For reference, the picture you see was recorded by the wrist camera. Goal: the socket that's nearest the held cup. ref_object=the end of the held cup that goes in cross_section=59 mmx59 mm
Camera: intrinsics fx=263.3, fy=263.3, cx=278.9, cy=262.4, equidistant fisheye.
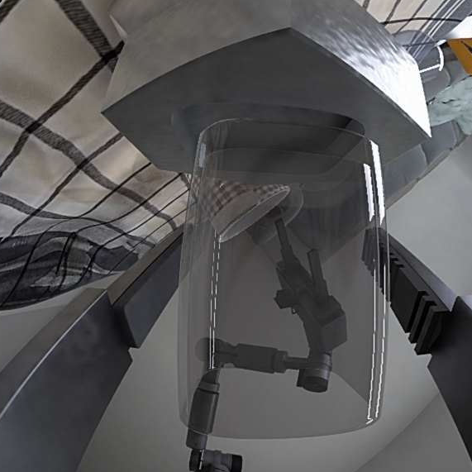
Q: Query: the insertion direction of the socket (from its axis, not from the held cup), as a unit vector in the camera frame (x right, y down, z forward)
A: [0.04, -1.00, -0.03]
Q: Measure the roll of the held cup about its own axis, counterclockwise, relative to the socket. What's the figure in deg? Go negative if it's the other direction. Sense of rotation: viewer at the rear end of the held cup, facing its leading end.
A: 1
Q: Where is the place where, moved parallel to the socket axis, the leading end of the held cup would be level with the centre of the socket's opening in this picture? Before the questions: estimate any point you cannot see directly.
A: [284, 147]
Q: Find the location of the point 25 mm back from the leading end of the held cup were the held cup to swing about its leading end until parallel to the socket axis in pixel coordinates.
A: [281, 228]
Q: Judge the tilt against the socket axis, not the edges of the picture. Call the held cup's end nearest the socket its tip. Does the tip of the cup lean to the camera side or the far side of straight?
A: It leans to the far side, by 7°.
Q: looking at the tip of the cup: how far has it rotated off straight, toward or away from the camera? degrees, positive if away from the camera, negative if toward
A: +7°
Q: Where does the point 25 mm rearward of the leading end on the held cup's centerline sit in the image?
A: [282, 227]
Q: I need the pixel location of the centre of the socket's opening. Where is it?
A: [264, 147]
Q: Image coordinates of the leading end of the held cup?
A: [284, 162]
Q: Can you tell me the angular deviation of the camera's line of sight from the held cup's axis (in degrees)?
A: 63
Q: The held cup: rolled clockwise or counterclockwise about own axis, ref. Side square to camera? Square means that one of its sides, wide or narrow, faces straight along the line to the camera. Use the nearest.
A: Clockwise
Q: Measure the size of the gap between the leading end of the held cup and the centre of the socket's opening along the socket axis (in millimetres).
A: 6.3
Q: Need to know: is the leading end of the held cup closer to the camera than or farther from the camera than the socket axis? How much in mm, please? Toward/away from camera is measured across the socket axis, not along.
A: 1.1 mm closer
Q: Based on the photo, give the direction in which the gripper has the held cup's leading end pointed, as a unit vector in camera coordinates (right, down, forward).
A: [0.03, -1.00, 0.09]
